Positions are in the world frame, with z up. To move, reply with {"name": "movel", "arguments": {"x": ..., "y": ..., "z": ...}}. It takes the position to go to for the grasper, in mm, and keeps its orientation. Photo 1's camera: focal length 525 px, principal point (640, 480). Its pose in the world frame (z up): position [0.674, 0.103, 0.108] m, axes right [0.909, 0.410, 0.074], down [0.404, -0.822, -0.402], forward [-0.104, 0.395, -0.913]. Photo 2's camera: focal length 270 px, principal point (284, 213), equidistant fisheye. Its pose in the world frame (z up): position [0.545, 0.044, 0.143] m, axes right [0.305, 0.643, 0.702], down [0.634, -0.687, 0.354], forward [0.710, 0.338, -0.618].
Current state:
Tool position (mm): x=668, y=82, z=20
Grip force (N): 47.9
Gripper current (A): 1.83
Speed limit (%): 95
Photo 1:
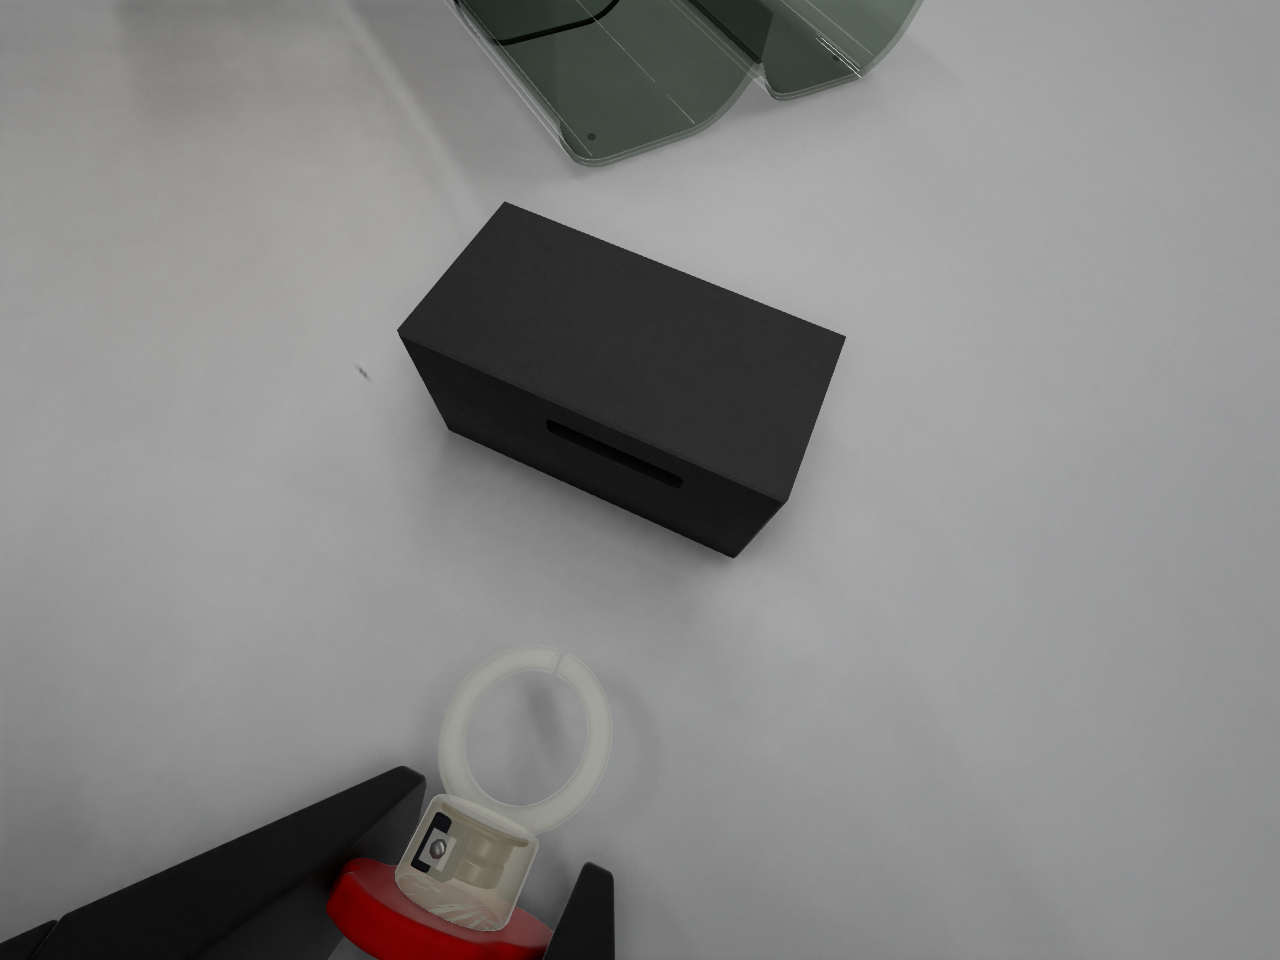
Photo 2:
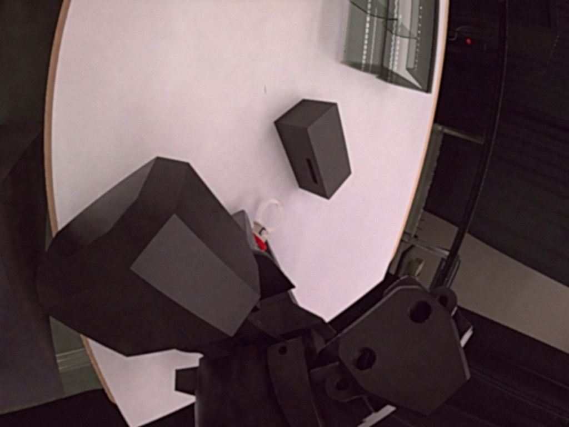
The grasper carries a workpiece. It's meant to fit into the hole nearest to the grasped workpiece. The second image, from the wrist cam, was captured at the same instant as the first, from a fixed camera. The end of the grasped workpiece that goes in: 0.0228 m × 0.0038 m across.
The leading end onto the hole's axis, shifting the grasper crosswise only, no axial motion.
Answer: {"name": "movel", "arguments": {"x": 662, "y": 82, "z": 26}}
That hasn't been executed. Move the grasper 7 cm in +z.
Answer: {"name": "movel", "arguments": {"x": 668, "y": 82, "z": 90}}
